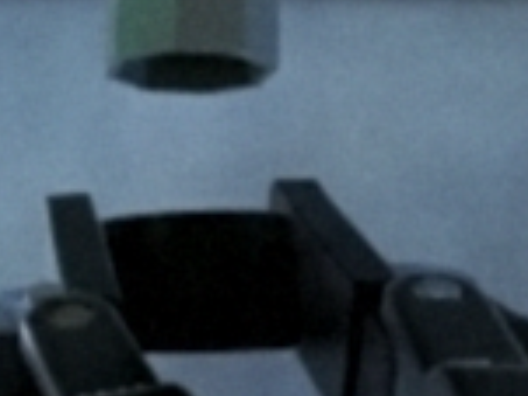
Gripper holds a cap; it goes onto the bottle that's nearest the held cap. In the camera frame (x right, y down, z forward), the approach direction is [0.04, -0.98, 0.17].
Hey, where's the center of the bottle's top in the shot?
(189, 73)
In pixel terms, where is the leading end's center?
(189, 218)
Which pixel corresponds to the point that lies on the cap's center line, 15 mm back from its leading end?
(195, 318)
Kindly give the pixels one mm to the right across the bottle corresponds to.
6.8
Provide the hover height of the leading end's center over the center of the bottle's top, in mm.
21 mm
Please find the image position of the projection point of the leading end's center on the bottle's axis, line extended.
(187, 211)
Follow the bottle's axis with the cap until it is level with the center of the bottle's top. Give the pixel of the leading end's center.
(191, 88)
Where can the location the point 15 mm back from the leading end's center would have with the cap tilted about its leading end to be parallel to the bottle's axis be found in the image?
(188, 318)
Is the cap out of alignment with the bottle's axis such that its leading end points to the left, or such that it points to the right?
Left
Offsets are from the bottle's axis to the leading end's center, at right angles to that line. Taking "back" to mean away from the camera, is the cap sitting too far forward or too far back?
too far back
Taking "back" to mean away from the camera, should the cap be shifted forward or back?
forward
